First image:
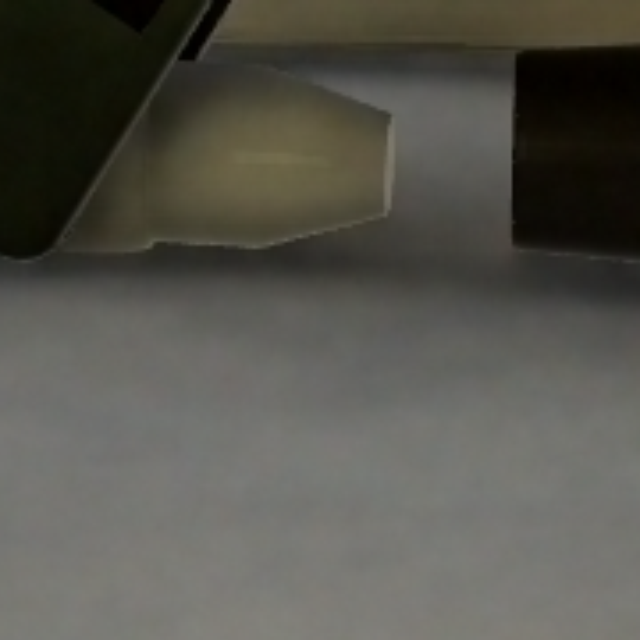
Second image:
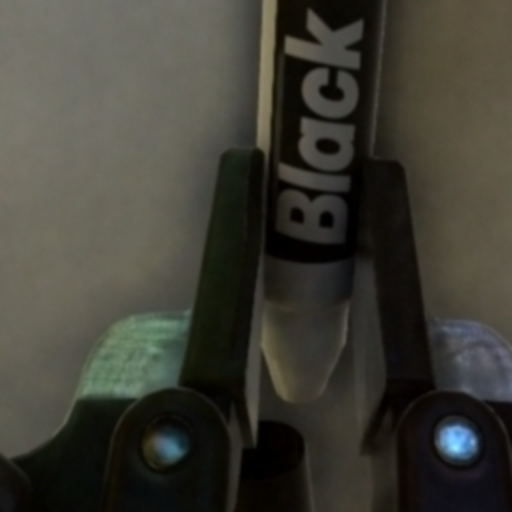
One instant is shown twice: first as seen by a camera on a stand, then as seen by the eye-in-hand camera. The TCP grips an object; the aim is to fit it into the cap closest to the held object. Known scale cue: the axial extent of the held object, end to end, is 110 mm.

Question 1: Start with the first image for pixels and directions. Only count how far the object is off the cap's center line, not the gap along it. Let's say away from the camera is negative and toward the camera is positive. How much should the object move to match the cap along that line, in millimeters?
+7.1 mm

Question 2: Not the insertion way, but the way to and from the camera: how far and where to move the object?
7.1 mm closer to the camera

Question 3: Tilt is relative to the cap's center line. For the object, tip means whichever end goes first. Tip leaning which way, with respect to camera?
Toward the camera.
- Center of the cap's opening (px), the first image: (513, 150)
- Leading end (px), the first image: (389, 165)
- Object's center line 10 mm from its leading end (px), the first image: (265, 157)
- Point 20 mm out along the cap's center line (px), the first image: (258, 144)
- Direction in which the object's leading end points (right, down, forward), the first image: [1.00, 0.07, -0.04]
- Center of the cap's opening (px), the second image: (260, 449)
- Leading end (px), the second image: (299, 388)
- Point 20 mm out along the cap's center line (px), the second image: (256, 344)
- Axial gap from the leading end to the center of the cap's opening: 9.7 mm
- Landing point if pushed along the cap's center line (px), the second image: (300, 437)
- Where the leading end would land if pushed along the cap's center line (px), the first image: (512, 167)
